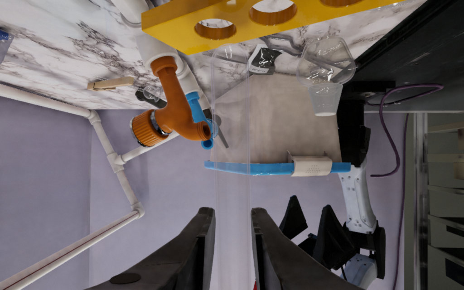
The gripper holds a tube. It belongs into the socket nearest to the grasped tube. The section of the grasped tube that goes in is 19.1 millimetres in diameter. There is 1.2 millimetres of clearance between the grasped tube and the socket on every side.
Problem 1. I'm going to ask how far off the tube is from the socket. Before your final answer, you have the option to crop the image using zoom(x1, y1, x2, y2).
zoom(120, 10, 330, 220)
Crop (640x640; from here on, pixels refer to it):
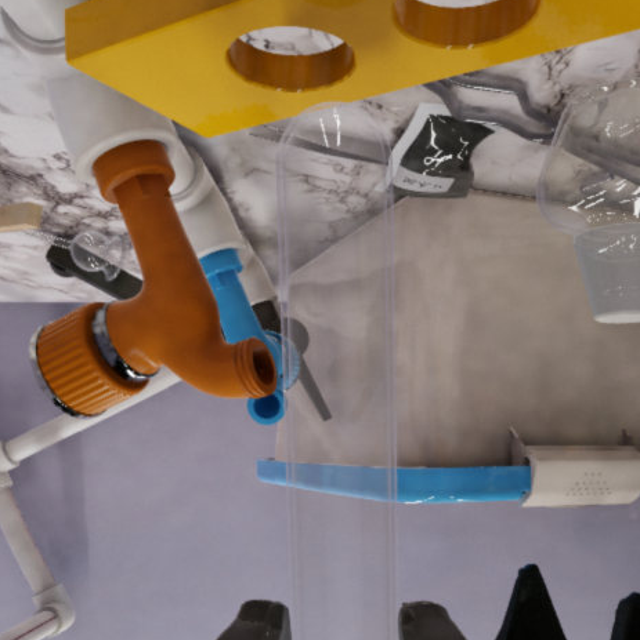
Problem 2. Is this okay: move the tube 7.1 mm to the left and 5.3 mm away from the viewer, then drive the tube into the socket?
Not yet. Swing the tube's tail end 11° toward the viewer, pivoting on its leading end. Then make that move, and push it straight in.
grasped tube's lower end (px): [333, 103]
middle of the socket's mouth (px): [291, 61]
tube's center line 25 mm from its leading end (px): [336, 256]
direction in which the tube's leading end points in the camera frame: [-0.02, -0.99, -0.14]
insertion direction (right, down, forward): [0.00, -1.00, 0.05]
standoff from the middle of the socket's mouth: 9.6 mm
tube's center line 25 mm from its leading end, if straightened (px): [332, 251]
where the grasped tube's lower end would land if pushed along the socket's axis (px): [333, 47]
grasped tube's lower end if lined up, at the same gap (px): [291, 116]
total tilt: 11°
